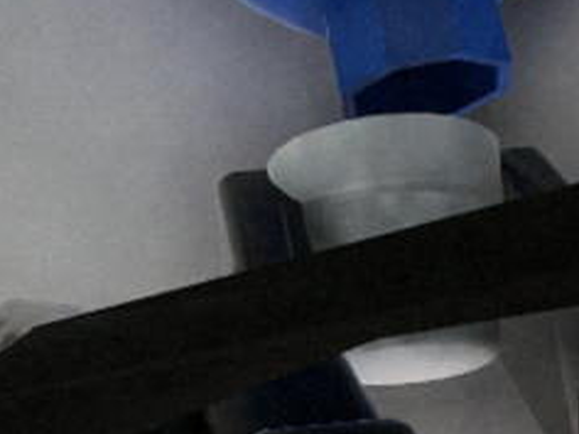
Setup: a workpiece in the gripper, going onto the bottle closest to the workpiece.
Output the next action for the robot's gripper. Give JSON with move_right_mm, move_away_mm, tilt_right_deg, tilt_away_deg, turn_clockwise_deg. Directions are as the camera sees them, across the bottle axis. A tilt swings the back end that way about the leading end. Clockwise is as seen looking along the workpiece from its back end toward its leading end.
{"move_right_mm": 6.1, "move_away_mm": 1.9, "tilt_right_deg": 3, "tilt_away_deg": 0, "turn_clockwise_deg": 0}
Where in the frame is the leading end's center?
(380, 154)
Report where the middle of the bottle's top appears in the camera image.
(425, 92)
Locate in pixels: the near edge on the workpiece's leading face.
(369, 112)
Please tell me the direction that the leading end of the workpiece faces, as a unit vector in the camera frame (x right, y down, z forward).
[-0.06, -0.93, 0.37]
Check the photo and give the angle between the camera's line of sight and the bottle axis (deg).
68°
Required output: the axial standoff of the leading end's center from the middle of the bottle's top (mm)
7 mm
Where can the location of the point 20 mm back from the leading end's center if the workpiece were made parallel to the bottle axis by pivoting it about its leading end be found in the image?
(416, 330)
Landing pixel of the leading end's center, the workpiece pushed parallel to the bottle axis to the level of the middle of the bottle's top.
(369, 97)
